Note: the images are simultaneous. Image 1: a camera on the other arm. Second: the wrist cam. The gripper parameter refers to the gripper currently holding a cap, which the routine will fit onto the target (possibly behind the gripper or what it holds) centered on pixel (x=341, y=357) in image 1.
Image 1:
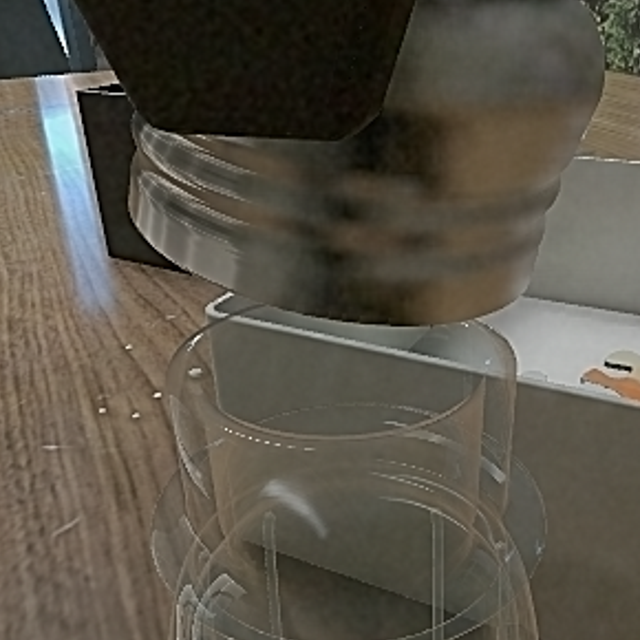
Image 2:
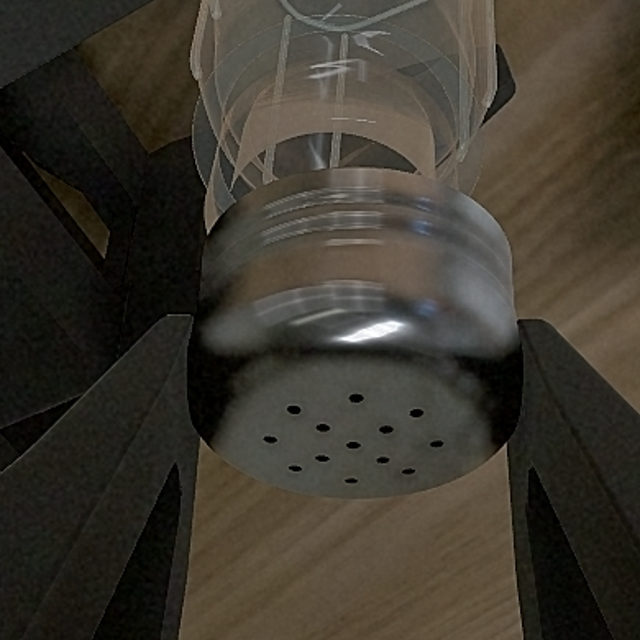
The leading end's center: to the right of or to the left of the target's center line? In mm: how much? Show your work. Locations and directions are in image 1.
Leading end at (336,223), target at (341,357)
Gap along the axis ≈ 10.7 mm
Pushed straight on, it lands at (341,339)
Its miss has a component of 1.0 px to the right
Scale that way ≈ 11.31 px/mm
Offset = 1.0 / 11.31 = 0.1 mm
Answer: right, 0.1 mm
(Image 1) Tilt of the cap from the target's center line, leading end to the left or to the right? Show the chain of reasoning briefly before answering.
Leading end at (336,223)
10 mm back along its center line: (358,101)
If it were straight, that would be at (330,97)
The difference has a component of 27.6 px to the right
At about 13.02 px/mm, that's 27.6 / 13.02 = 2.1 mm
Its back end leans asin(2.1 / 10) = 12° that way, so its leading end points to the left
Answer: left
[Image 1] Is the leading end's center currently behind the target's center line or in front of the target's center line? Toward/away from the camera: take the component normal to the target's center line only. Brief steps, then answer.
Image 1: leading end at (336,223), target at (341,357)
Image 2: leading end at (357,269), target at (332,221)
Let g be the gap along the axis, d the offset away from image 1's camera, and s the offset to the right in image 1
s ≈ 0.1 mm
In image 1 it looks 11.1 mm out along the axis: 0.89 g + 0.45 d = 11.1
In image 2 it looks 3.1 mm across the axis (right is positive): 0.85 d + 0.53 s = 3.1
Solving: g = 10.7 mm, d = 3.6 mm
Answer: behind
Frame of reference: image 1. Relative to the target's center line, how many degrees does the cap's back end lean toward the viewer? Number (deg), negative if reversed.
5
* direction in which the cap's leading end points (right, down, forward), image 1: [-0.19, 0.80, 0.57]
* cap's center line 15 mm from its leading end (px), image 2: (355,389)
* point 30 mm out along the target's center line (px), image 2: (316,410)
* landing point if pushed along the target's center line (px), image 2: (360,211)
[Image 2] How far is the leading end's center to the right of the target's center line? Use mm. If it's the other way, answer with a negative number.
3.2
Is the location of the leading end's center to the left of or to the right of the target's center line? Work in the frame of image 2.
right
